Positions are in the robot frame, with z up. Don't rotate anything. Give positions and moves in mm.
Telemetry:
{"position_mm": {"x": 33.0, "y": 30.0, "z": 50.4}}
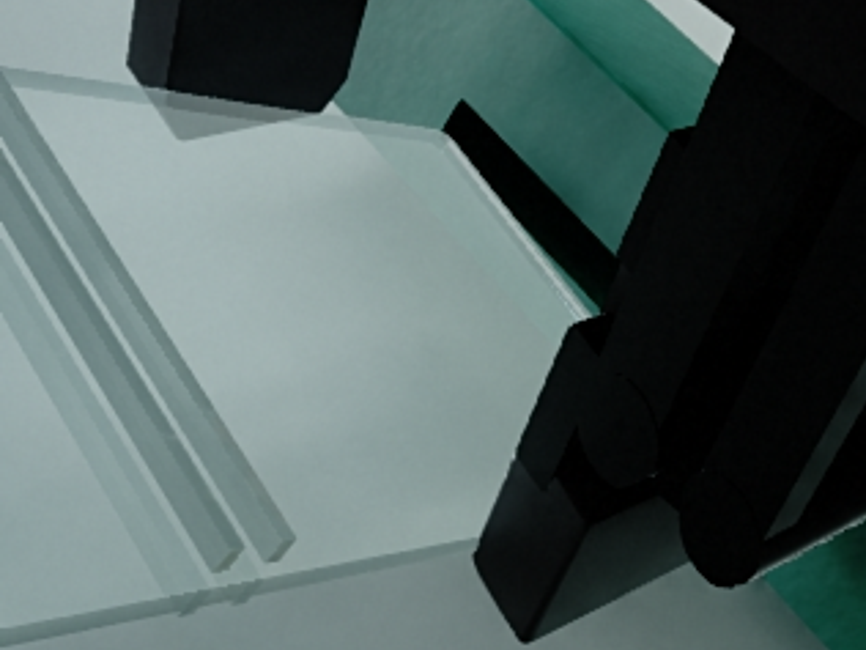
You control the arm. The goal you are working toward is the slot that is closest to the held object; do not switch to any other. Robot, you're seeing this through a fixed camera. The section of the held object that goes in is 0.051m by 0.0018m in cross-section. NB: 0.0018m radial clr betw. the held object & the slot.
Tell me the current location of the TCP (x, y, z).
{"x": 33.0, "y": 30.0, "z": 50.4}

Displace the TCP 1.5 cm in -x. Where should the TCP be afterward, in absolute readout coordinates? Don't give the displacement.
{"x": 18.0, "y": 30.0, "z": 50.4}
